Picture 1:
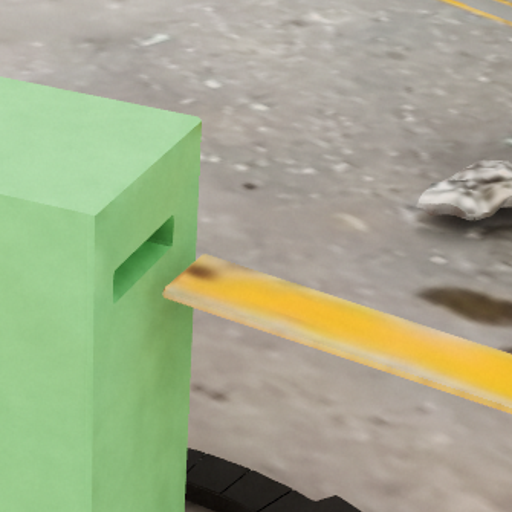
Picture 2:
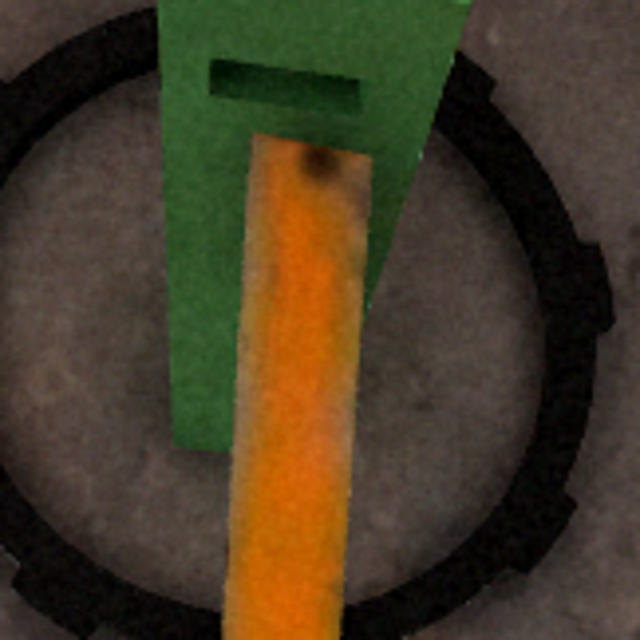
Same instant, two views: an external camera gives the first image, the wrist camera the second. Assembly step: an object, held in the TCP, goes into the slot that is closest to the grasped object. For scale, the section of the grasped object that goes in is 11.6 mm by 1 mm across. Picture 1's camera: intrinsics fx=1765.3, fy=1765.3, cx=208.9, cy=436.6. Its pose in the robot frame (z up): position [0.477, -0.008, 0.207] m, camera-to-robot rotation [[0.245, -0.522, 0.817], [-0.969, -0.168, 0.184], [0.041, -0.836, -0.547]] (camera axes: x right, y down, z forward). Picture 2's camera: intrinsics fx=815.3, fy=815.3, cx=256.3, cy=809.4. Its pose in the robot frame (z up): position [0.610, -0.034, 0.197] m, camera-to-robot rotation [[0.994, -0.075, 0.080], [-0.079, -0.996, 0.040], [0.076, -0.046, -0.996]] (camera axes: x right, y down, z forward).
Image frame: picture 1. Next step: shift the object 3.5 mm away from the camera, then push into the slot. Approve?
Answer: No. That move goes the wrong way. Tilt the object's tail end 5° up in the image and 4° towards the camera, pivoting on its leading end. Roll it 7° counterclockwise, as seen from its tail end. Move the object 3.5 mm towards the camera. Then guide it straight in.

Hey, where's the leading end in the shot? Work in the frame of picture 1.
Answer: [182, 274]

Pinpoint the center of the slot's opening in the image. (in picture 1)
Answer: [144, 258]

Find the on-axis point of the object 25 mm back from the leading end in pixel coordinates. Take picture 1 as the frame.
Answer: [424, 353]

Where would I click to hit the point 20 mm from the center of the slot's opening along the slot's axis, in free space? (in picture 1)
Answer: [340, 303]

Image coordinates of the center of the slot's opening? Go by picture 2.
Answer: [288, 88]

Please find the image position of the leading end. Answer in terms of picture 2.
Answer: [312, 145]

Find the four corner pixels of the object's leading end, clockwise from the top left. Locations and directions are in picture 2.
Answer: [252, 128], [373, 154], [369, 162], [250, 136]

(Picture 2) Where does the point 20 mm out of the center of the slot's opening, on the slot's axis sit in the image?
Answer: [273, 306]

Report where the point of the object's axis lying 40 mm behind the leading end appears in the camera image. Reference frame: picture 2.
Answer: [287, 589]

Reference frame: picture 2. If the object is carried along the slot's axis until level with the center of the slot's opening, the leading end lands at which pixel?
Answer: [314, 115]

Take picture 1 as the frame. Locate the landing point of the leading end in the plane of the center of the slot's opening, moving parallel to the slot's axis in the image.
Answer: [155, 267]

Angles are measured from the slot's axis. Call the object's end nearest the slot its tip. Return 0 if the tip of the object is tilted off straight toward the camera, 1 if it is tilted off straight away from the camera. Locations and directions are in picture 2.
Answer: 0

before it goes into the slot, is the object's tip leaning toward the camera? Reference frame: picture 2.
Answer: yes
